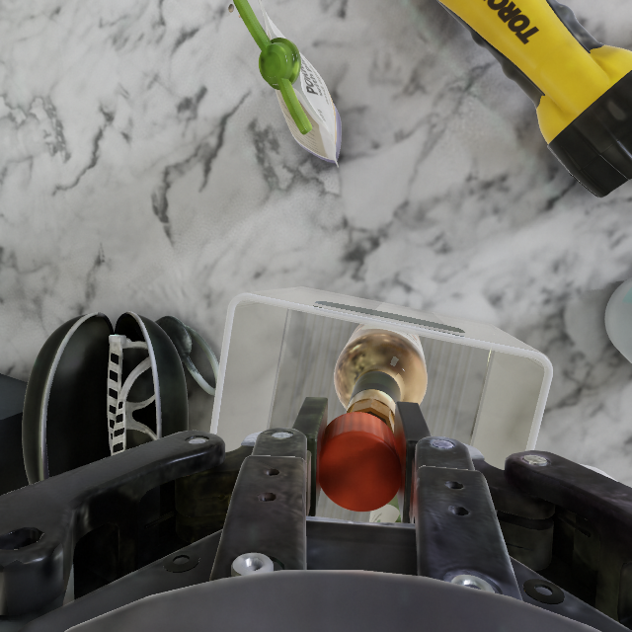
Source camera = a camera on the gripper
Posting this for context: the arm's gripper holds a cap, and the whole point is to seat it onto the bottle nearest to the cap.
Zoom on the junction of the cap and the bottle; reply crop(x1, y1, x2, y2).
crop(250, 350, 430, 530)
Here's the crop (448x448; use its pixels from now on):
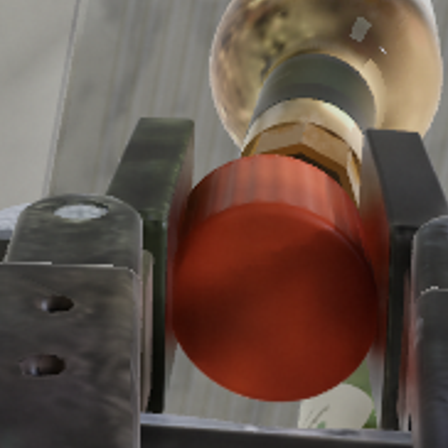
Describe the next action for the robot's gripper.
Tilt the cap's back end 6° to the left, pivoting on its leading end. Shift the cap 2 mm to the right and 6 mm further from the camera. Then push it straight on.
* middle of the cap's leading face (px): (271, 243)
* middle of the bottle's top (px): (294, 205)
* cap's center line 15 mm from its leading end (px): (272, 297)
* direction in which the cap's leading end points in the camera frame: [0.07, -0.14, 0.99]
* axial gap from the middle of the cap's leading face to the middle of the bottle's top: 32 mm
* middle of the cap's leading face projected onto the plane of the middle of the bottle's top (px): (291, 165)
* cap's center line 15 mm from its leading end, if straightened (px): (258, 292)
